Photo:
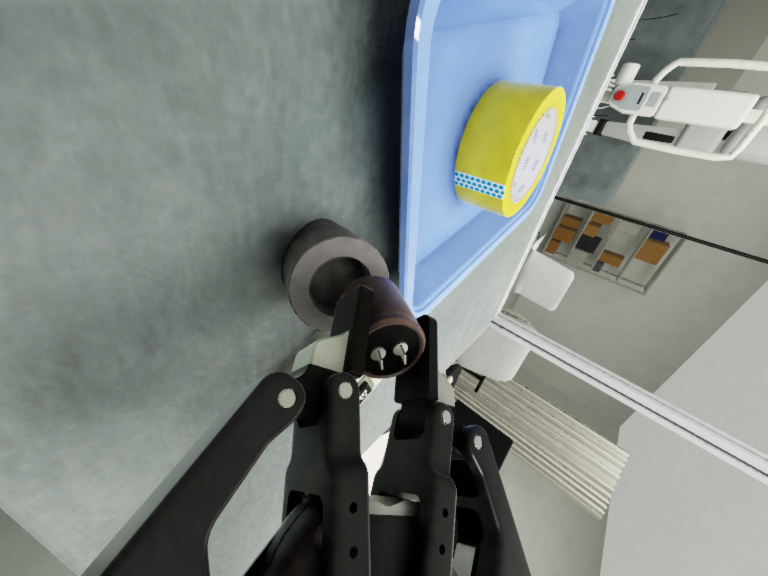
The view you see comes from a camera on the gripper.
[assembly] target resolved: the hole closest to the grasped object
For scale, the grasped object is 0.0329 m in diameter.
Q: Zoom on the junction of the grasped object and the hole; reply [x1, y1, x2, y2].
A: [260, 210, 450, 400]
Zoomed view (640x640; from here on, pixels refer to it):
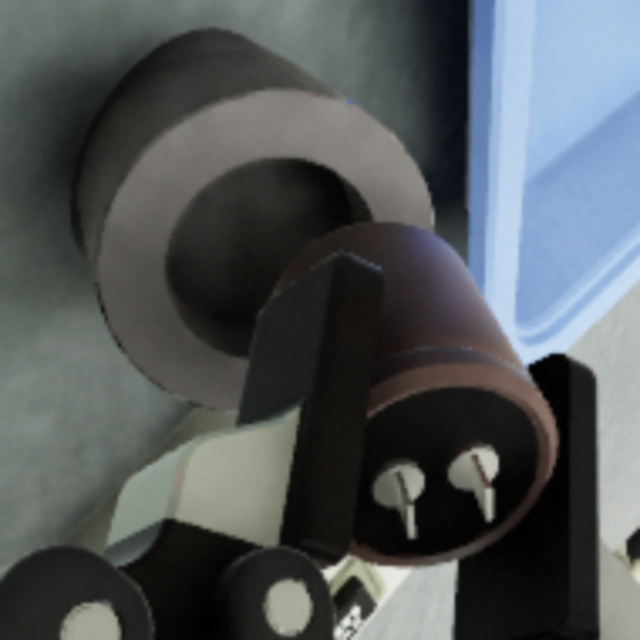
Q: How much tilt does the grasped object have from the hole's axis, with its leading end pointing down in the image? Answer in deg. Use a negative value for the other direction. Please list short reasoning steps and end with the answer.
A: Leading end at (370, 311)
30 mm back along its center line: (418, 433)
If it were straight, that would be at (444, 403)
The difference has a component of 26.4 px down in the image
At about 6.59 px/mm, that's 26.4 / 6.59 = 4.0 mm
Its rear end leans asin(4.0 / 30) = 8° that way, so its leading end points up in the image
So: -8
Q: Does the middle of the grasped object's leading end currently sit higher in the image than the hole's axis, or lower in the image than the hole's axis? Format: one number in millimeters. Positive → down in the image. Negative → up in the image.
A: 6.3
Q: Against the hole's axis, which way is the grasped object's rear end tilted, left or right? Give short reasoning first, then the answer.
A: Leading end at (370, 311)
30 mm back along its center line: (418, 433)
If it were straight, that would be at (444, 403)
The difference has a component of 24.6 px left
At about 7.23 px/mm, that's 24.6 / 7.23 = 3.4 mm
Its rear end leans asin(3.4 / 30) = 7° that way, so its leading end points right
So: Left
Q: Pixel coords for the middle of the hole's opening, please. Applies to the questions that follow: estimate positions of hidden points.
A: (276, 262)
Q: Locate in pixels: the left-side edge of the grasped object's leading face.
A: (264, 321)
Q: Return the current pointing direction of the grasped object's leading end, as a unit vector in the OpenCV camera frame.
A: [-0.25, -0.49, 0.83]
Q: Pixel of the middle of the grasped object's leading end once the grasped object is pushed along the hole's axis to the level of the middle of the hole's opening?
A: (350, 287)
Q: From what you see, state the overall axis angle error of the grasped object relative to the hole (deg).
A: 10
